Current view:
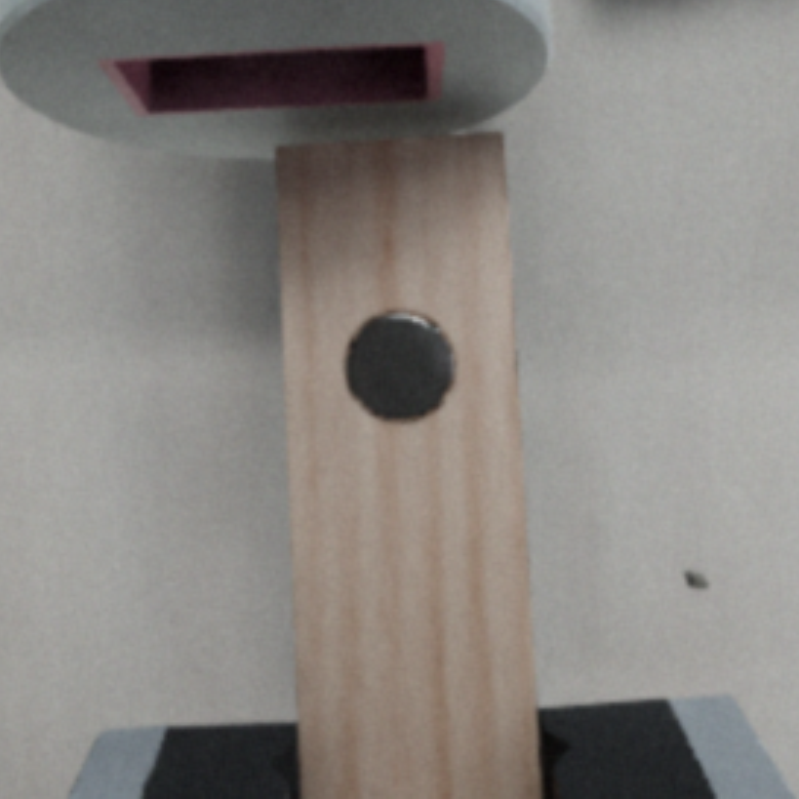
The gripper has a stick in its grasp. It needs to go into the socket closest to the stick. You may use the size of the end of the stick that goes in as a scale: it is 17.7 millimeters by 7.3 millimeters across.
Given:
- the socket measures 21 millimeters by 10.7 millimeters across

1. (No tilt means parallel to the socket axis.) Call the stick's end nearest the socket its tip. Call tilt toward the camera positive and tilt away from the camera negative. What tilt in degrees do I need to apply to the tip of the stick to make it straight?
-7°

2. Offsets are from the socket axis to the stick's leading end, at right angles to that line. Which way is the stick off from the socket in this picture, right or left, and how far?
Right, 8.2 mm

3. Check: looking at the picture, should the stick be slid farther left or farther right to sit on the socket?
Farther left

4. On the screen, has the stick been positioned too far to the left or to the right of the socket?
It has been positioned too far to the right.

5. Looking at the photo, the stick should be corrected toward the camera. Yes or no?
Yes

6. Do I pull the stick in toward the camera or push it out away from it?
Pull it in toward the camera, 9.6 mm.
